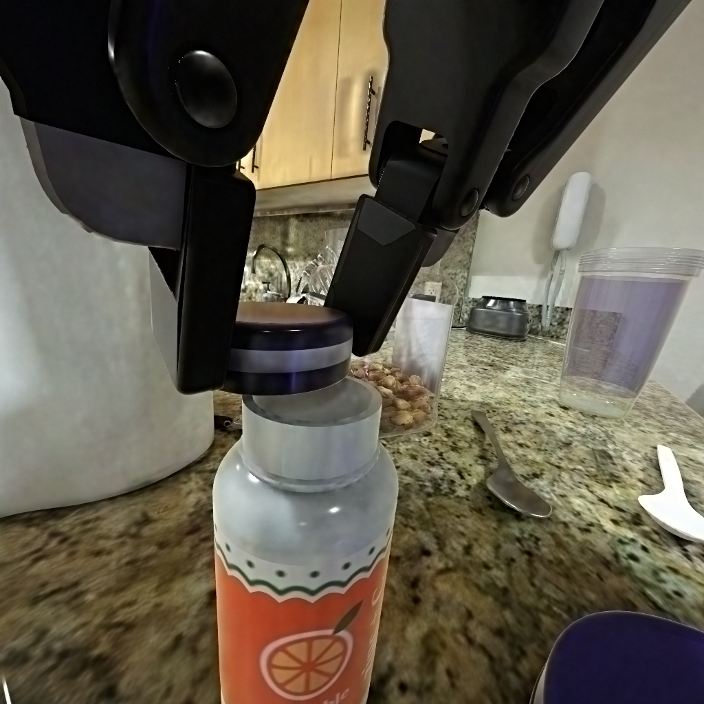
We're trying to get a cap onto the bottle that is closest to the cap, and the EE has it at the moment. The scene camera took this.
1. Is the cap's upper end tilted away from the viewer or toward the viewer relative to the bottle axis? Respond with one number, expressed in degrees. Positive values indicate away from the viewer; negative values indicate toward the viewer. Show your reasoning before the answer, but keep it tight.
Lower end at (275,365)
10 mm back along its center line: (275,328)
If it were straight, that would be at (276,328)
The difference has a component of 0.2 px toward the viewer
At about 0.76 px/mm, that's 0.2 / 0.76 = 0.3 mm
Its upper end leans asin(0.3 / 10) = 2° that way, so its lower end points away from the viewer
Answer: -2
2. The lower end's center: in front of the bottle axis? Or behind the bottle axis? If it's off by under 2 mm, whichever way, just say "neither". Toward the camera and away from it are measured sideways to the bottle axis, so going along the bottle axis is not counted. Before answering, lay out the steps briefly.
Lower end at (275,365), bottle at (314,392)
Gap along the axis ≈ 5.7 mm
Pushed straight on, it lands at (275,385)
Its miss has a component of 6.6 px away from the viewer
Scale that way ≈ 1.42 px/mm
Offset = 6.6 / 1.42 = 4.6 mm
Answer: behind
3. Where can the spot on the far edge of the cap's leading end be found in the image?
(280,346)
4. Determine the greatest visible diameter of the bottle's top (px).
140
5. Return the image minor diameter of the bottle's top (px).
56
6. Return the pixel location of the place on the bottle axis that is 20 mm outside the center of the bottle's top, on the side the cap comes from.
(318,317)
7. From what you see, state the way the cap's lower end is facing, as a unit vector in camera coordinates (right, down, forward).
[-0.07, 0.96, 0.27]
